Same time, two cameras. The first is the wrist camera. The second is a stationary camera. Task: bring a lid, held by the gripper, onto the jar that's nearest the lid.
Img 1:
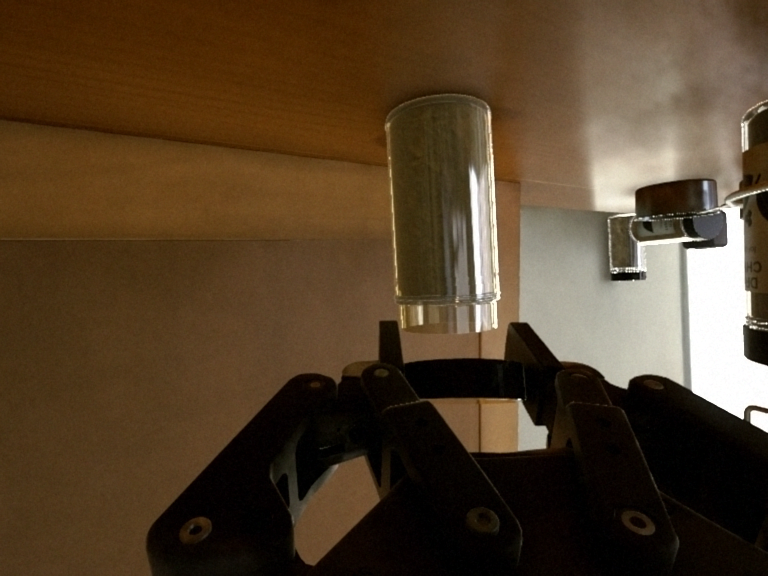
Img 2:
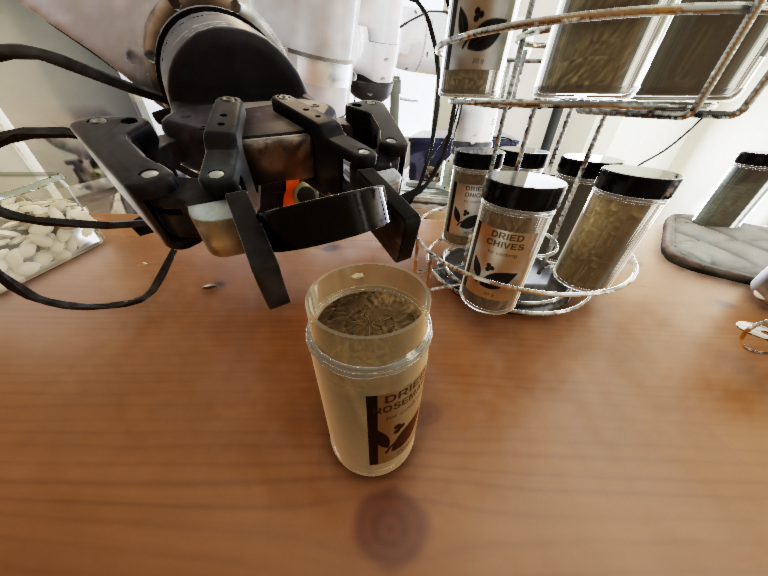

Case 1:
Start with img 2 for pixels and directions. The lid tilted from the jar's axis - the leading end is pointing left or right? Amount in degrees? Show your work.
Leading end at x=331, y=233
10 mm back along its center line: x=323, y=205
If it were straight, that would be at x=328, y=206
The difference has a component of 5.3 px left
At about 2.91 px/mm, that's 5.3 / 2.91 = 1.8 mm
Its back end leans asin(1.8 / 10) = 10° that way, so its leading end points right
Answer: 10° right

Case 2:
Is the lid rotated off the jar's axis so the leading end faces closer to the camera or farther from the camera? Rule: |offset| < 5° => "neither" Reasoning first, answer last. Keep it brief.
If it were straight, the lid would be seen about 67° from end-on
It's seen about 84° from end-on
Its back end leans 84 - 67 = 17° farther from the camera, so its leading end points closer to the camera
Answer: Closer

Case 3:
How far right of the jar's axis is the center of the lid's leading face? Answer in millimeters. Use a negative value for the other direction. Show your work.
Leading end at x=331, y=233, jar at x=368, y=293
Gap along the axis ≈ 11.2 mm
Pushed straight on, it lands at x=334, y=260
Its miss has a component of 31.0 px left
Scale that way ≈ 2.81 px/mm
Offset = 31.0 / 2.81 = 11.0 mm
Answer: -11.0

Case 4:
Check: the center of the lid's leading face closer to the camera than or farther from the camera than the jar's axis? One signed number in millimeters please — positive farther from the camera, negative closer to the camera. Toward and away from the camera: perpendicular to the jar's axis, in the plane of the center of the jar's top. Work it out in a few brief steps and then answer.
Img 2: leading end at x=331, y=233, jar at x=368, y=293
Img 1: leading end at x=458, y=366, jar at x=447, y=327
Let g be the gap along the axis, d the offset away from img 2's camera, and s the offset to the right in img 2
s ≈ -11.0 mm
In img 2 it looks 22.4 mm out along the axis: 0.8 g + 0.59 d + 0.05 s = 22.4
In img 1 it looks 14.3 mm out along the axis: 0.99 g + 0.11 d - 0.07 s = 14.3
Solving: g = 11.0 mm, d = 24.0 mm
Answer: 24.0
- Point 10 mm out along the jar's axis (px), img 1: x=449, y=351
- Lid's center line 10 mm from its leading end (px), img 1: x=460, y=395
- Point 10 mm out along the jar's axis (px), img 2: x=367, y=266
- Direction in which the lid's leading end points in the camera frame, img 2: [0.21, 0.91, 0.35]
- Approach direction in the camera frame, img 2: [-0.01, 0.82, 0.58]
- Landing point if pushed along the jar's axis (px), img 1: x=457, y=336
